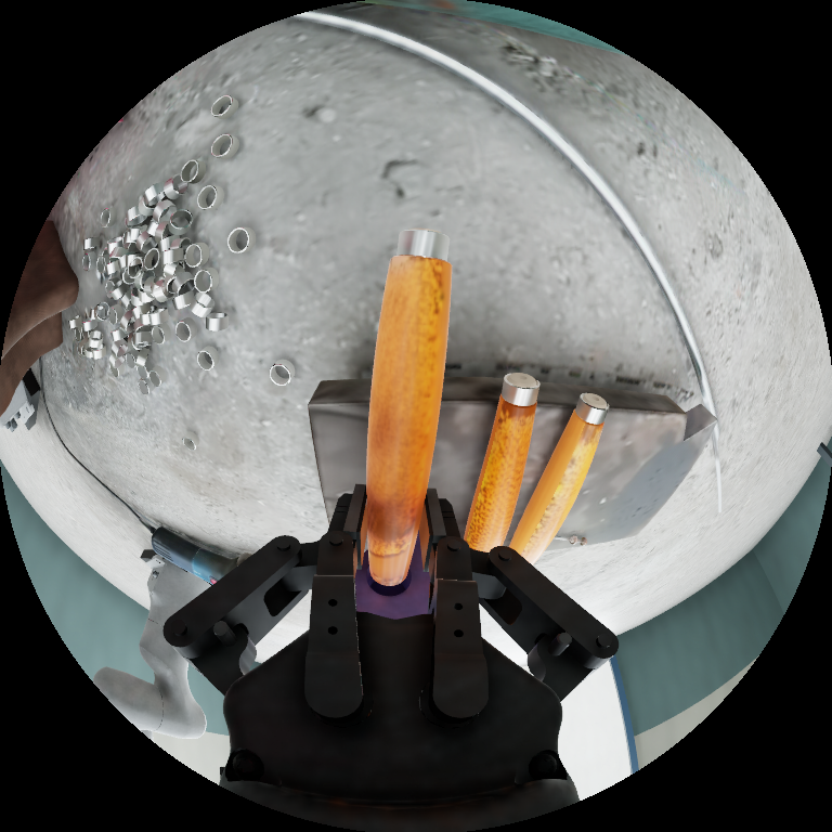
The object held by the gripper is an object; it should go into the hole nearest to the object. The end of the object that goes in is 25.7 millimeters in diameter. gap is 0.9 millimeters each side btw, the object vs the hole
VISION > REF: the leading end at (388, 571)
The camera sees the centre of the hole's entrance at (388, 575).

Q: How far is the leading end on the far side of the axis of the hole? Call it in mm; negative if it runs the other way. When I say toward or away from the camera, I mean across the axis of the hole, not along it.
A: 2.0
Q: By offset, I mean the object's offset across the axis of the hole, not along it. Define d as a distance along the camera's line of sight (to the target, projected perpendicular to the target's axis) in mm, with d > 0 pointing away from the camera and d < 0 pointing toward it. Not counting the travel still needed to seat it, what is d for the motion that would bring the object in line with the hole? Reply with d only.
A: -2.0
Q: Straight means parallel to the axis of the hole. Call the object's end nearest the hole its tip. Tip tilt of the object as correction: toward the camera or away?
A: As correction, the tip should be tilted 10° away from the camera.
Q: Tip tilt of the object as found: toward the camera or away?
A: As found, the tip is tilted 10° toward the camera.
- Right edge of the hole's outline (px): (411, 577)
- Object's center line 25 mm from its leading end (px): (390, 546)
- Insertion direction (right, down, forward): [-0.11, 0.82, 0.56]
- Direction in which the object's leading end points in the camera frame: [-0.11, 0.91, 0.41]
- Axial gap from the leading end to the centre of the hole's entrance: 1.7 mm
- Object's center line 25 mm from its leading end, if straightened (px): (390, 553)
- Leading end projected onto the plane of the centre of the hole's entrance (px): (388, 573)
